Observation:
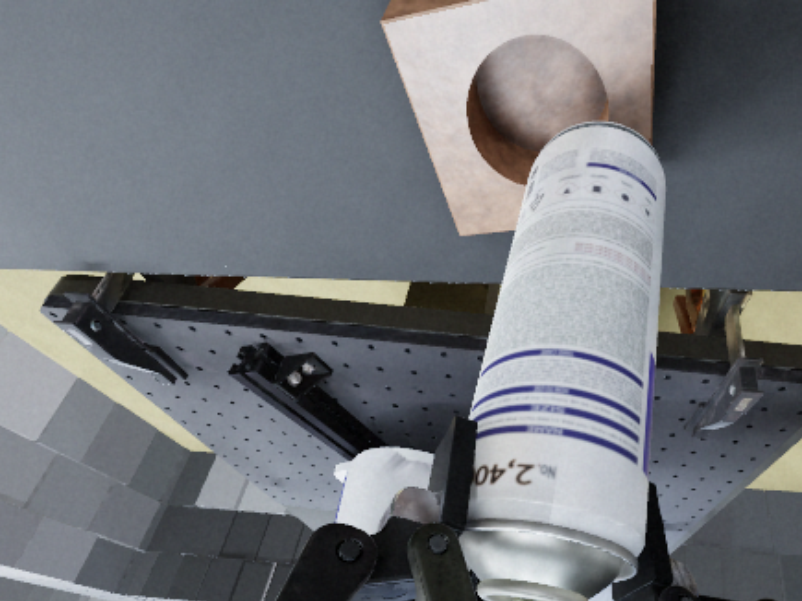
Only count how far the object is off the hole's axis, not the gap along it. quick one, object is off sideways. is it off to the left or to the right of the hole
to the right
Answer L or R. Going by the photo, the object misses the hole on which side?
R
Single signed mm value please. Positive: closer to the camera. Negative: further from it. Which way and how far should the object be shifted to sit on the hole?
17.7
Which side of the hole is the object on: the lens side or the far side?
the far side
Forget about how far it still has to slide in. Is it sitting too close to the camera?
No
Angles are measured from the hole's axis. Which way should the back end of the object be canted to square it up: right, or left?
It should be canted right.
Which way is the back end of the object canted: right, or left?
It's canted left.
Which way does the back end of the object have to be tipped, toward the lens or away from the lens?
Toward the lens
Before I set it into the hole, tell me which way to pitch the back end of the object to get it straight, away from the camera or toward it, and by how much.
Toward the camera by 2°
